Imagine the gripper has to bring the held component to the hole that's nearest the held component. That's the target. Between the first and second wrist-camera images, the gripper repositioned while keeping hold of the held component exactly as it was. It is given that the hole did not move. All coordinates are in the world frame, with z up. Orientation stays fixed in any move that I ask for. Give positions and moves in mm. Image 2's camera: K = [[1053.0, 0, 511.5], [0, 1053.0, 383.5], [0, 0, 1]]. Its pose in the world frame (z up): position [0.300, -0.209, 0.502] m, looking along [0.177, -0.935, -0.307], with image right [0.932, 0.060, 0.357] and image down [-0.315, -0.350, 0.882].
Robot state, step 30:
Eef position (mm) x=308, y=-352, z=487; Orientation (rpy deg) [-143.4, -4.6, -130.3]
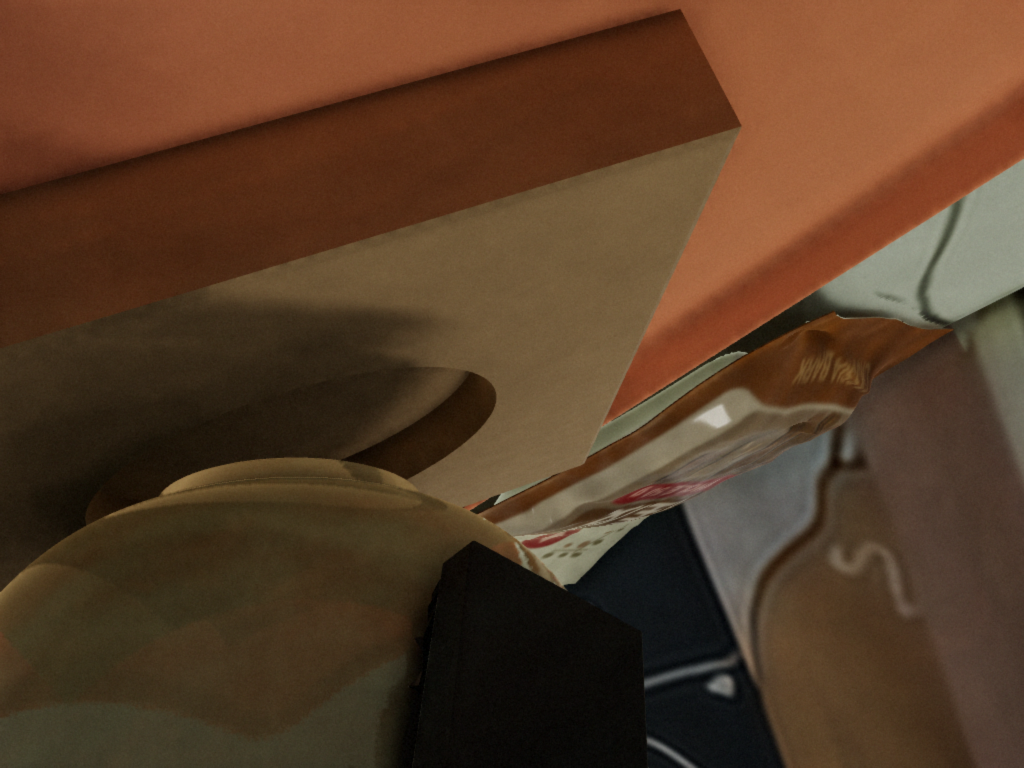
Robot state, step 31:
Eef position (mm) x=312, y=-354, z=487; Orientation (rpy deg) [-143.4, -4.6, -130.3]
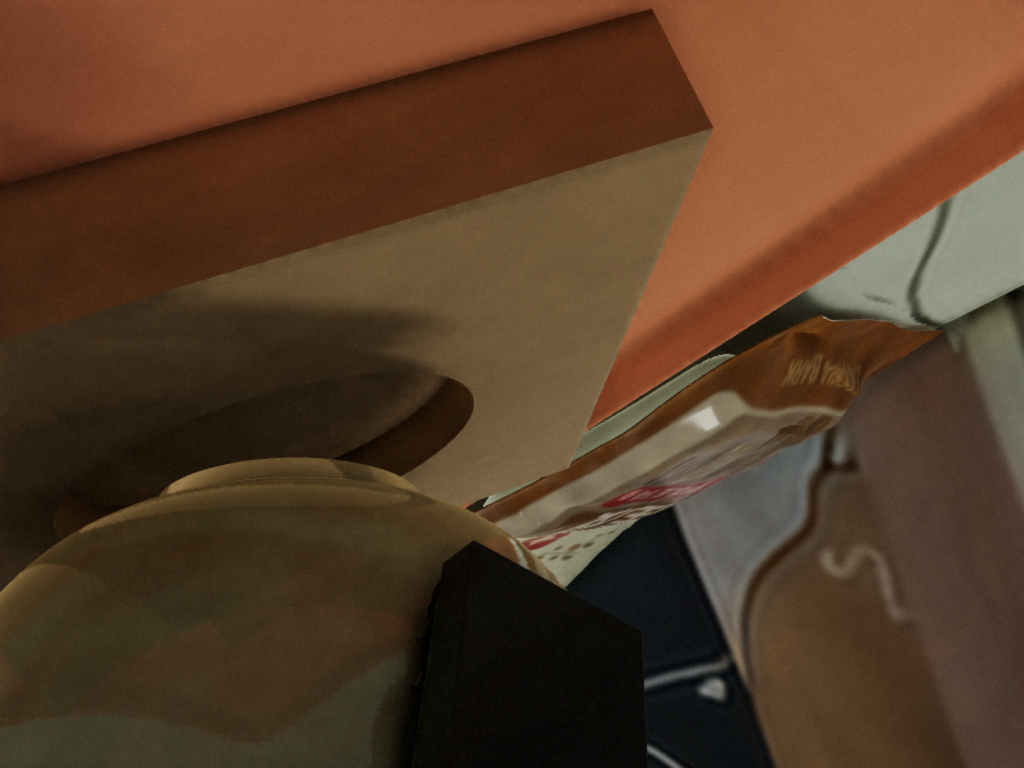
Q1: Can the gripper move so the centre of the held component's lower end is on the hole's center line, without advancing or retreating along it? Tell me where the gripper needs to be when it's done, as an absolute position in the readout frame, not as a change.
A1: x=311, y=-354, z=487
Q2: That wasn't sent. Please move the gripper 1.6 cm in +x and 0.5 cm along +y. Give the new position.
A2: x=328, y=-349, z=487
